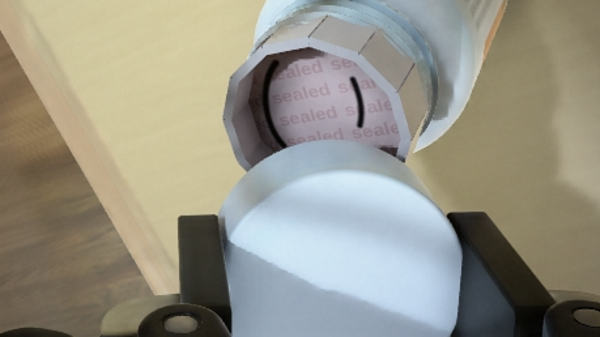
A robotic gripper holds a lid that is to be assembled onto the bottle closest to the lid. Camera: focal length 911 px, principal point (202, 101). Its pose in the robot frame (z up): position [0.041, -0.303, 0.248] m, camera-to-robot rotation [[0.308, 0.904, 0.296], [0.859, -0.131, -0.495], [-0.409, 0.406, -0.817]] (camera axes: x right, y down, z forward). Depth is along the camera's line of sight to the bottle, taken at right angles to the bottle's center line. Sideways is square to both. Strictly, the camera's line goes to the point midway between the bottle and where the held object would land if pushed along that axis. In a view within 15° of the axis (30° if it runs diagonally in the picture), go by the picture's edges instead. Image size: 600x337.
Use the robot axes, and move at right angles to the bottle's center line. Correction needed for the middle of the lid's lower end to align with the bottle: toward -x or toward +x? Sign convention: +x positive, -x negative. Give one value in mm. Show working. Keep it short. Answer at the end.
Move to the right ≈ -14.3 mm, along [0.69, 0.73, 0.00]
Move further from the camera ≈ -14.3 mm, along [0.73, -0.69, 0.00]
x: -14.3 × 0.69 + -14.3 × 0.73 = -20.3 mm
Answer: -20.3
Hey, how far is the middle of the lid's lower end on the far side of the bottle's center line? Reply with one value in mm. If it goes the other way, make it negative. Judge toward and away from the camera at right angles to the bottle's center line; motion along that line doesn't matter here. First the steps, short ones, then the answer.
Leading end at (326, 249), bottle at (312, 129)
Gap along the axis ≈ 11.2 mm
Pushed straight on, it lands at (343, 219)
Its miss has a component of 59.9 px further from the camera
Scale that way ≈ 4.2 px/mm
Offset = 59.9 / 4.2 = 14.3 mm
Answer: 14.3
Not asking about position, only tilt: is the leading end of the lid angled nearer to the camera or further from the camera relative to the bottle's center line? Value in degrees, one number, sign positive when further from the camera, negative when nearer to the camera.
21
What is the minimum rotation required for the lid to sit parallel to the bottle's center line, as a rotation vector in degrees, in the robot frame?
[28, 2, 0]
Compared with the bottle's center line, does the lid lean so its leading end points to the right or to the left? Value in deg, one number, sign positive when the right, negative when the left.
-18
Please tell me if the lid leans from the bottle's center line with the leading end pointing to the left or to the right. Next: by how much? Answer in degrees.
18° left
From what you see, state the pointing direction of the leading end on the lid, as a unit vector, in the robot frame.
[0.04, -0.46, -0.89]
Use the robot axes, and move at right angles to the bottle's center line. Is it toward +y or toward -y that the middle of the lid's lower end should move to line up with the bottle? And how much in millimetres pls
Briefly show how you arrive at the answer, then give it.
Move to the right ≈ -14.3 mm, along [0.69, 0.73, 0.00]
Move further from the camera ≈ -14.3 mm, along [0.73, -0.69, 0.00]
y: -14.3 × 0.73 + -14.3 × -0.69 = -0.6 mm
Answer: 0.6 mm -y
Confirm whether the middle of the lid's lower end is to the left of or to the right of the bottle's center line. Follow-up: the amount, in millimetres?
14.3 mm right
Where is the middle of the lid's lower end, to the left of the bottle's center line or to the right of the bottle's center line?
Right
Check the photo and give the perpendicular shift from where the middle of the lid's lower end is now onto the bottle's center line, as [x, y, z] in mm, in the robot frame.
[-20.2, -0.6, 0.0]
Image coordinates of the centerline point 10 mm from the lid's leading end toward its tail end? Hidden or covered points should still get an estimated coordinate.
(335, 272)
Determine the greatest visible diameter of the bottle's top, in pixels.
196
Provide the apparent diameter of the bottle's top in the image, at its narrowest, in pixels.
164
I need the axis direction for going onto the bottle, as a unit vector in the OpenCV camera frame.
[0.41, -0.41, 0.82]
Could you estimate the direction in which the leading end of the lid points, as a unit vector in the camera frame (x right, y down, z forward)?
[-0.02, -0.27, 0.96]
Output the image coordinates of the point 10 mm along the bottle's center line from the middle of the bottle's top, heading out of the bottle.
(296, 152)
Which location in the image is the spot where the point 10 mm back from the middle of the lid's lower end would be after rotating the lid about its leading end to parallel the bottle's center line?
(310, 278)
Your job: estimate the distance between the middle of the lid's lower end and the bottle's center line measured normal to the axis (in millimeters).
20.2
